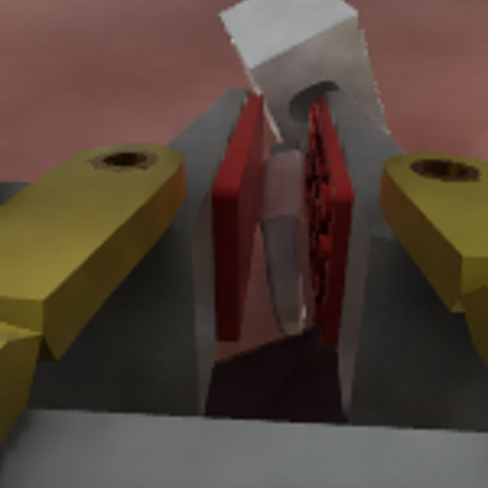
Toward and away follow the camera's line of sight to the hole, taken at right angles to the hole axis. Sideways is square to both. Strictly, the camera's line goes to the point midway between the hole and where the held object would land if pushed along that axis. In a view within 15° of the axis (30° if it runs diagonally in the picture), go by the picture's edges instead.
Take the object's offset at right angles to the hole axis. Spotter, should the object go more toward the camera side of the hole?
Yes
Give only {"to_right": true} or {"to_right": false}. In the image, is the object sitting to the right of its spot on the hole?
{"to_right": false}
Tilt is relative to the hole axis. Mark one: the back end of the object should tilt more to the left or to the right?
right
